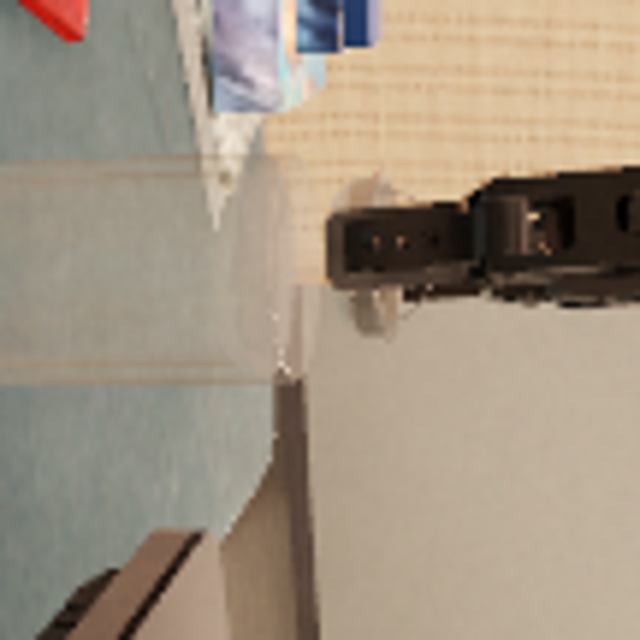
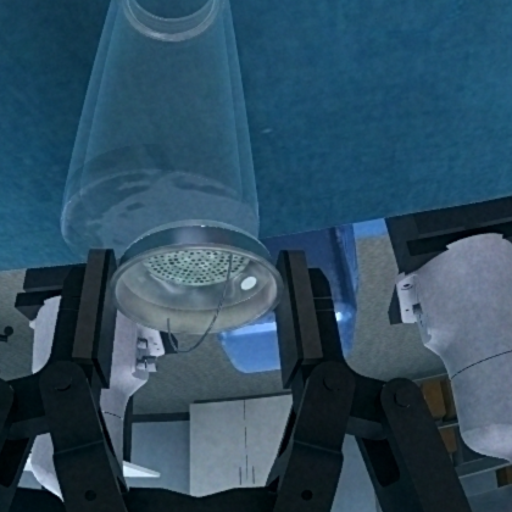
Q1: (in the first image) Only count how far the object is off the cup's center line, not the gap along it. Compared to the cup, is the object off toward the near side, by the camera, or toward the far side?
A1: Toward the far side, 12 mm.

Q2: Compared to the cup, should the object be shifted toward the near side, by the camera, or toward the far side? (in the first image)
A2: Toward the near side, 12 mm.

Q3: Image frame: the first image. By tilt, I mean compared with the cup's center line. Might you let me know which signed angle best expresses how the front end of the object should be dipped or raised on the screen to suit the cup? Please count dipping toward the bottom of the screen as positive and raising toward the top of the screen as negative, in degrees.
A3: -3°

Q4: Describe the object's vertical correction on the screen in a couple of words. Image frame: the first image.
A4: Move it down
